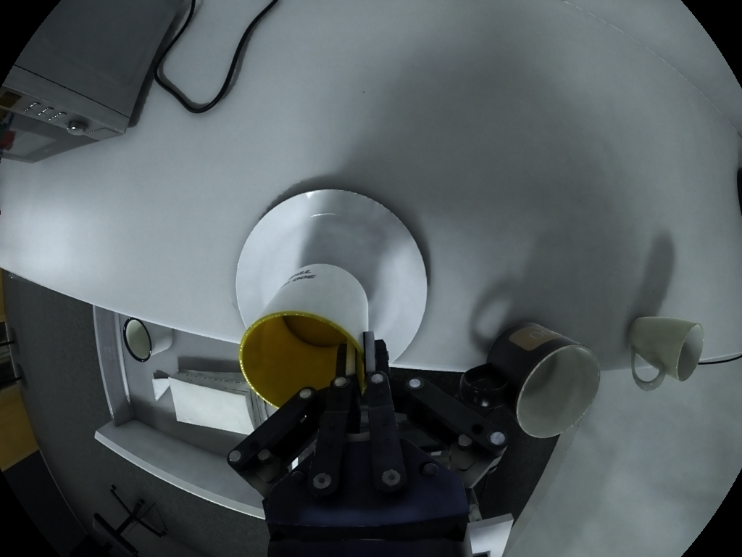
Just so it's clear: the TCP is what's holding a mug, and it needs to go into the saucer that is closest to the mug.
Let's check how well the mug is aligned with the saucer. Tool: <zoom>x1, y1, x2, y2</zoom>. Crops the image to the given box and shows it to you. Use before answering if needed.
<zoom>230, 140, 570, 480</zoom>
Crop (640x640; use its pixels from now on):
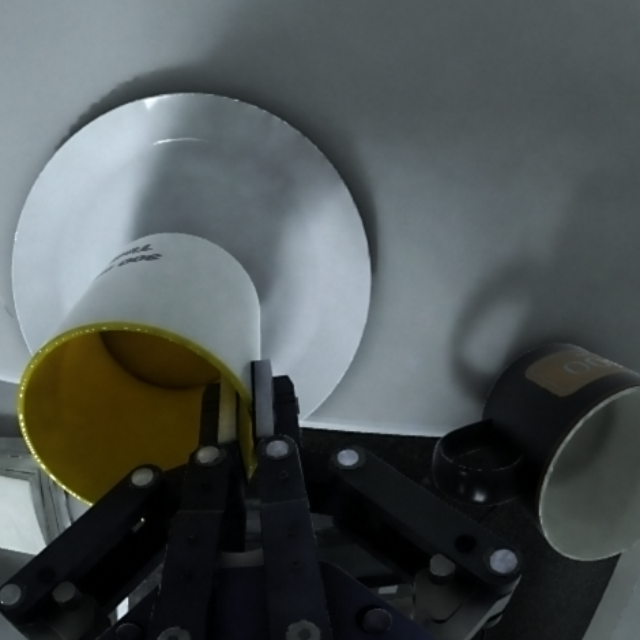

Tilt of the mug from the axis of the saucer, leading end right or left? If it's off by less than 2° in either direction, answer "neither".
left

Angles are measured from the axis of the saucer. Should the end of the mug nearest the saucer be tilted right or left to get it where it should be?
right

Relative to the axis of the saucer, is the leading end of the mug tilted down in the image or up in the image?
up

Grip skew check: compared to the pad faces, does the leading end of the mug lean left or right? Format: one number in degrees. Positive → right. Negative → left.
1

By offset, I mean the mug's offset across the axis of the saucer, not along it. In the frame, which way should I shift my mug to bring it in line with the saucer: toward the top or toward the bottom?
top
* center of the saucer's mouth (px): [181, 283]
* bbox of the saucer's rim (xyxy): [18, 99, 365, 453]
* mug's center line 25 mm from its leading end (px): [167, 336]
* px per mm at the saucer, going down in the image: 2.0
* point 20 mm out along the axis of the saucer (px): [172, 288]
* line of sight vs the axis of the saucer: 13°
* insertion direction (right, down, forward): [0.04, -0.08, 1.00]
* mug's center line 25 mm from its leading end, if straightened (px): [164, 322]
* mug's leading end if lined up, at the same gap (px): [175, 286]
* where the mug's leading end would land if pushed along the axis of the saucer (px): [181, 307]
